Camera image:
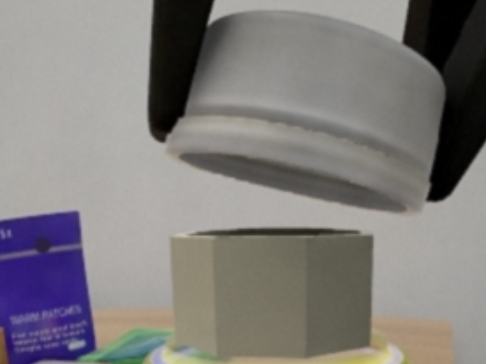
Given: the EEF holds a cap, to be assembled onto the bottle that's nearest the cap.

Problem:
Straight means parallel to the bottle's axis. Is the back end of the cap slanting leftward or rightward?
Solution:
It slants rightward.
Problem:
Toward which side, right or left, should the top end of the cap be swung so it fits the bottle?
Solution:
left
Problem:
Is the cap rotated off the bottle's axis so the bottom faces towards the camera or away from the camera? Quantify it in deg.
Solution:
Towards, 5°
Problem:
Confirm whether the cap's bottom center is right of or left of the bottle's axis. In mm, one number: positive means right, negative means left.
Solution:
2
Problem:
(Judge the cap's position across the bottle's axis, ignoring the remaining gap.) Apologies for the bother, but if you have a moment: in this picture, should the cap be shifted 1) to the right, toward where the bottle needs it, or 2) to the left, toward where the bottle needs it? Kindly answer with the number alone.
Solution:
2
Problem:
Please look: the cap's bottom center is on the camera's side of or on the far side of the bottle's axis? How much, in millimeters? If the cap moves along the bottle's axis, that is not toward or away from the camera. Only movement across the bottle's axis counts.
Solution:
Unclear from this view: probably between 7 mm to the camera's side and 11 mm to the far side. I'd look again from closer, or from another side.
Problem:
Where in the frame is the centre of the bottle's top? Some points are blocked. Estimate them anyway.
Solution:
[275, 231]
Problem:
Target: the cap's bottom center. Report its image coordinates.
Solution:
[293, 181]
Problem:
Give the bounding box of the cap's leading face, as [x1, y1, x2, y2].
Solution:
[163, 148, 421, 216]
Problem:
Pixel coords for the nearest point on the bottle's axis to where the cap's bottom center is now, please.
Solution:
[274, 181]
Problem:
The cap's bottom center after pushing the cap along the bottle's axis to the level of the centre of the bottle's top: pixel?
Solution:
[293, 231]
